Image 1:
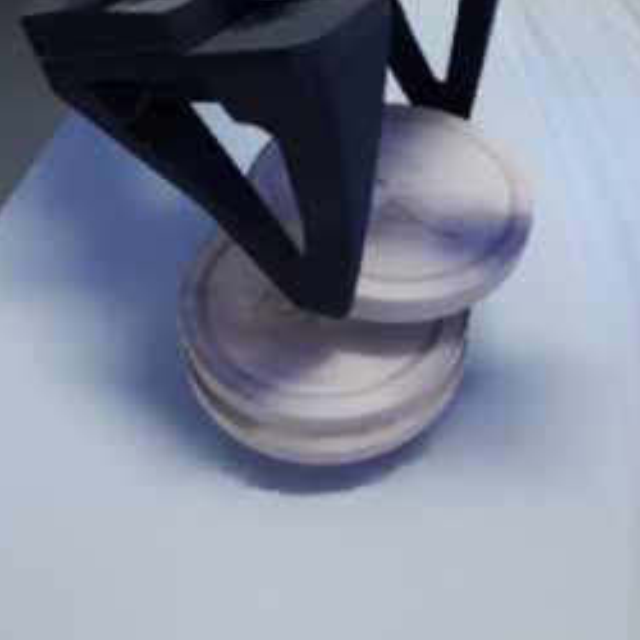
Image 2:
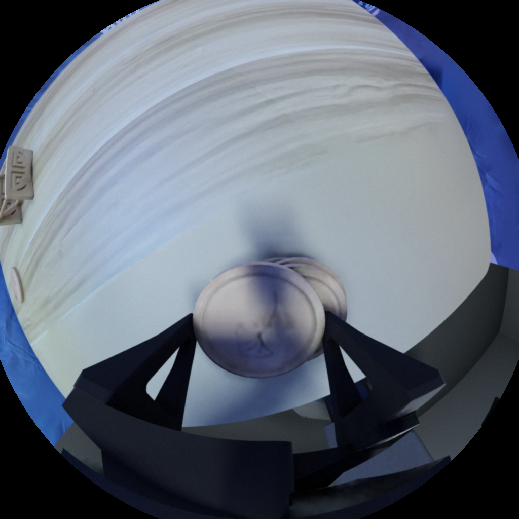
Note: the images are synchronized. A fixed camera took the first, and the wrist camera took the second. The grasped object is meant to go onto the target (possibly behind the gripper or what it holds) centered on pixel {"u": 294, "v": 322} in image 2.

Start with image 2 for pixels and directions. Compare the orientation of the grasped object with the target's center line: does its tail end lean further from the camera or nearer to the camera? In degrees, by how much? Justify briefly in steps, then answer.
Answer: If it were straight, the grasped object would be seen about 29° from end-on
It's seen about 29° from end-on
Its tail end leans 29 - 29 = 0°
=> 0 deg

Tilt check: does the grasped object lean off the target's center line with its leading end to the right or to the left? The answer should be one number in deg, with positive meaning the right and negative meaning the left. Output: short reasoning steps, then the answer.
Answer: Leading end at (258, 324)
10 mm back along its center line: (258, 332)
If it were straight, that would be at (258, 332)
The difference has a component of 0.2 px to the left
At about 1.75 px/mm, that's 0.2 / 1.75 = 0.1 mm
Its tail end leans asin(0.1 / 10) = 1° that way, so its leading end points to the right
=> 1

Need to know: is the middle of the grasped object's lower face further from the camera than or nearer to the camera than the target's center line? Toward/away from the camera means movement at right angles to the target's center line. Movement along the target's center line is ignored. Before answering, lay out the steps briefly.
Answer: Image 2: leading end at (258, 324), target at (294, 322)
Image 1: leading end at (388, 207), target at (325, 285)
Let g be the gap along the axis, d the offset away from image 2's camera, and s the offset to the right in image 2
s ≈ -23.1 mm
In image 2 it looks -6.1 mm out along the axis: 0.51 g + 0.85 d + 0.15 s = -6.1
In image 1 it looks 16.8 mm across the axis (right is positive): -0.94 d - 0.33 s = 16.8
Solving: g = 11.1 mm, d = -9.8 mm
=> Nearer

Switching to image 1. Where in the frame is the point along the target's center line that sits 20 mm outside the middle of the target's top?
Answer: (327, 232)

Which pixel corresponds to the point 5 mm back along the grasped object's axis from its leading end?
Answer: (389, 193)

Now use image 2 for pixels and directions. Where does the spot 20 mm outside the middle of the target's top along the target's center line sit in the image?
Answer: (300, 337)

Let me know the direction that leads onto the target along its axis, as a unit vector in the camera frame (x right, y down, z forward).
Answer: [0.00, -0.17, 0.99]

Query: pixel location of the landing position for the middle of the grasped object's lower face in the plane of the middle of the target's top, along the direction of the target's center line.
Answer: (258, 316)

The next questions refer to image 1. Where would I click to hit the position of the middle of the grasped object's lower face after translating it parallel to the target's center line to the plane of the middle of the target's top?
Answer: (385, 235)
